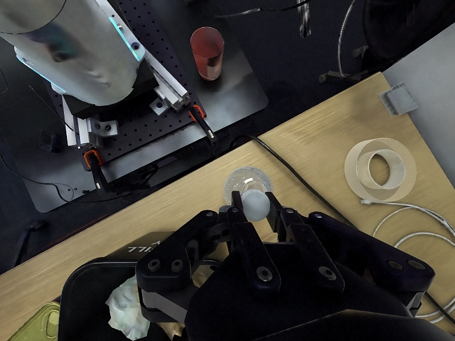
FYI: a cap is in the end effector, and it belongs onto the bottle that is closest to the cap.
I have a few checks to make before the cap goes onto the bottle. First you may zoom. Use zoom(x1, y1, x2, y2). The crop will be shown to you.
zoom(210, 140, 310, 240)
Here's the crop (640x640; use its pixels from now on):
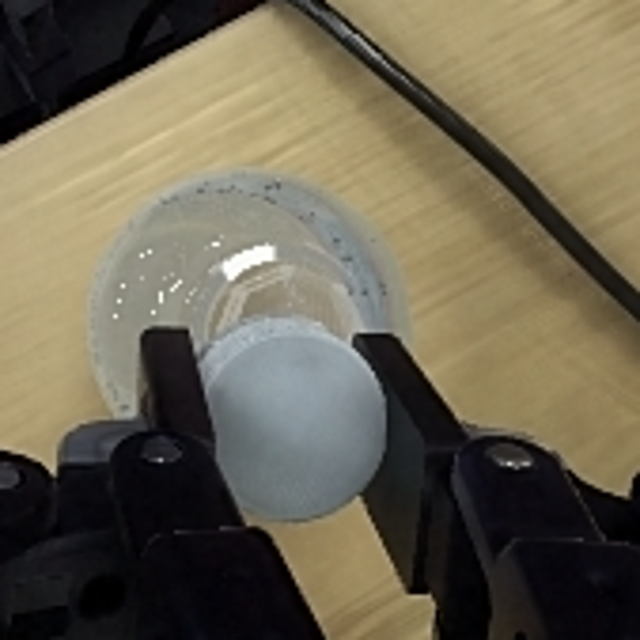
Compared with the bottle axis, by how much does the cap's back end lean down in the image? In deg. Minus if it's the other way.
4
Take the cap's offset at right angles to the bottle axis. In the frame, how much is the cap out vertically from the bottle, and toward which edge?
9.8 mm, toward the bottom edge
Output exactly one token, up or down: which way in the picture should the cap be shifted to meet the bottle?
up
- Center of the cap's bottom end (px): [275, 409]
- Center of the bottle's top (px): [295, 339]
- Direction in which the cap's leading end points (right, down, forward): [-0.04, 0.00, 1.00]
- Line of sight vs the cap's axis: 15 degrees
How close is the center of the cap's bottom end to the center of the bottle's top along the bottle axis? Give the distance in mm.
Hard to tell when looking along the axis: probably 0 to 11 mm. A side view would settle it.
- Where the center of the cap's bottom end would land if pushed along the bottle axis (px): [265, 402]
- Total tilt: 4 degrees
